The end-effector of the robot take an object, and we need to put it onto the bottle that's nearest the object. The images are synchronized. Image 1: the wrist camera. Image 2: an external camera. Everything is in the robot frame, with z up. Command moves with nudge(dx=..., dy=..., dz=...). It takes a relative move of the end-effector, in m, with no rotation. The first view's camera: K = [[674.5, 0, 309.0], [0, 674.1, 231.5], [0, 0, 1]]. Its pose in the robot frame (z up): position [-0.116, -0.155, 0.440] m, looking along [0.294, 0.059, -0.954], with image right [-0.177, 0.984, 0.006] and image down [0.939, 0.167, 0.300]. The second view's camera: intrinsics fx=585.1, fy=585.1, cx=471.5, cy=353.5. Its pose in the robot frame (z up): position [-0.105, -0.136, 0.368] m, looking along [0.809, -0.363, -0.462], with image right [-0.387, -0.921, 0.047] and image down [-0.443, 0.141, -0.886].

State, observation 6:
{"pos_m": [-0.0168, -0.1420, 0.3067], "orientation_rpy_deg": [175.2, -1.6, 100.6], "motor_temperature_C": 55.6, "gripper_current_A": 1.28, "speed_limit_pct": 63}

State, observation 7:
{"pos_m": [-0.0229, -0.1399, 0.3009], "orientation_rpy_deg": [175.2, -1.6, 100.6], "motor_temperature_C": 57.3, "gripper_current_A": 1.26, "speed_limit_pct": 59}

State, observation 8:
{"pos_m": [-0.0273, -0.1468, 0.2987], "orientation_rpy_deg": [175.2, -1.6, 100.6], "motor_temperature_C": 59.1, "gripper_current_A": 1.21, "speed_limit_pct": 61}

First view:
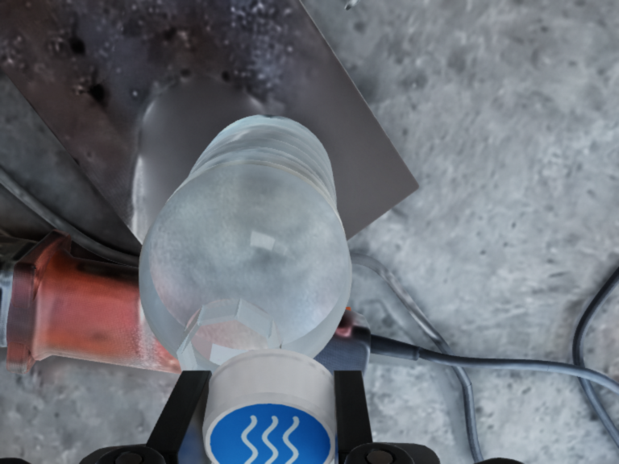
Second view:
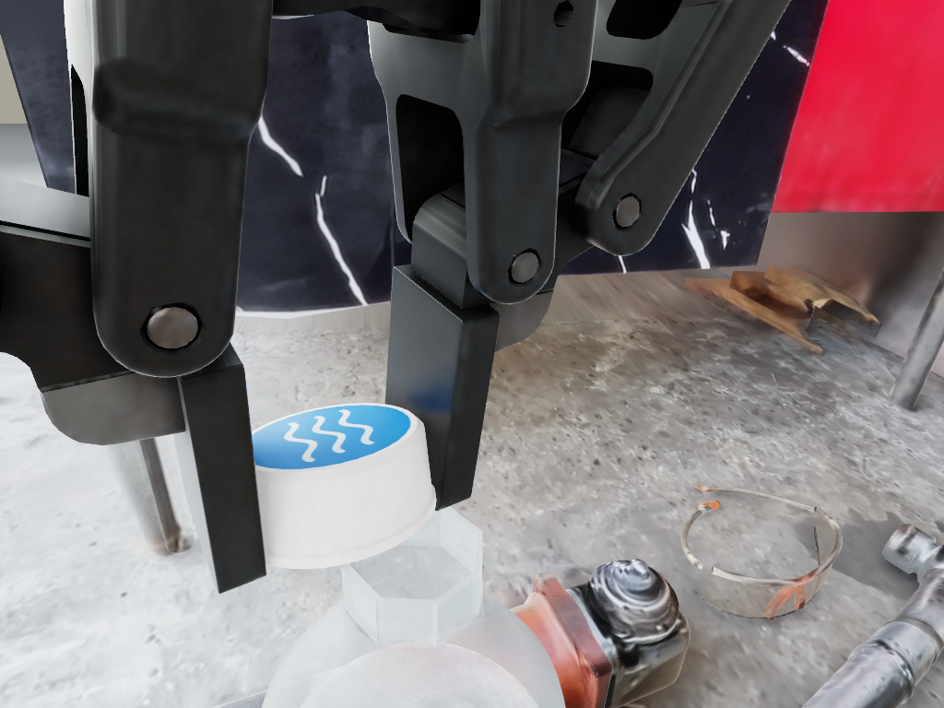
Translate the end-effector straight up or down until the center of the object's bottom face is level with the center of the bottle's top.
nudge(dx=0.0000, dy=0.0000, dz=-0.0114)
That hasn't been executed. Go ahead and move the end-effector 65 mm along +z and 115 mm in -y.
nudge(dx=0.0000, dy=-0.1150, dz=0.0650)
